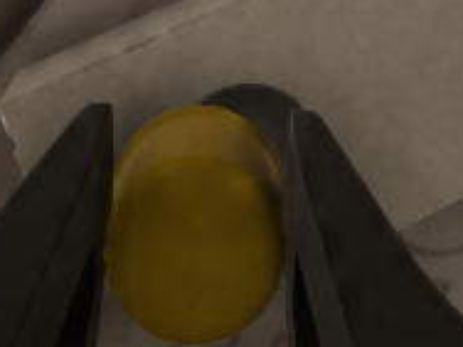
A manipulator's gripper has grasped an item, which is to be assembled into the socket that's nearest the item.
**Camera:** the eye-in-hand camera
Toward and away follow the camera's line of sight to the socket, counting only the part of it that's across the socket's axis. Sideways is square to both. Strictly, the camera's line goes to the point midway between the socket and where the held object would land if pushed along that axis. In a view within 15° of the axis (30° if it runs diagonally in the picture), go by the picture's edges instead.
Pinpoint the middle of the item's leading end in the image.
(199, 194)
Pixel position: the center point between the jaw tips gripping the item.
(200, 147)
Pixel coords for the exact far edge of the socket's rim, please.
(279, 245)
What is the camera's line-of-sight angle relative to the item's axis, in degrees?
17
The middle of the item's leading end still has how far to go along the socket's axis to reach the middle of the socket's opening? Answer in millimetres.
13.6 mm
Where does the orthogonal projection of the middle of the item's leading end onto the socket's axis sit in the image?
(262, 197)
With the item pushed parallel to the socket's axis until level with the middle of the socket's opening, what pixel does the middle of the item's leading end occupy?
(190, 165)
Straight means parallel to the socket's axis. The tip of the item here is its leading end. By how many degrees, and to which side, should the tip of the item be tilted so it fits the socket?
6° to the left
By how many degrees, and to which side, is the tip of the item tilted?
6° to the right
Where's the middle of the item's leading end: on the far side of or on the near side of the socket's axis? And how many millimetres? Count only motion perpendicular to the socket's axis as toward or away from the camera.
3.8 mm to the near side
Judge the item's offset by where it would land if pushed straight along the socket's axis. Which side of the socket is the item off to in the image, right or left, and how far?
Left, 7.2 mm
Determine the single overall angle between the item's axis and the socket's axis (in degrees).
7
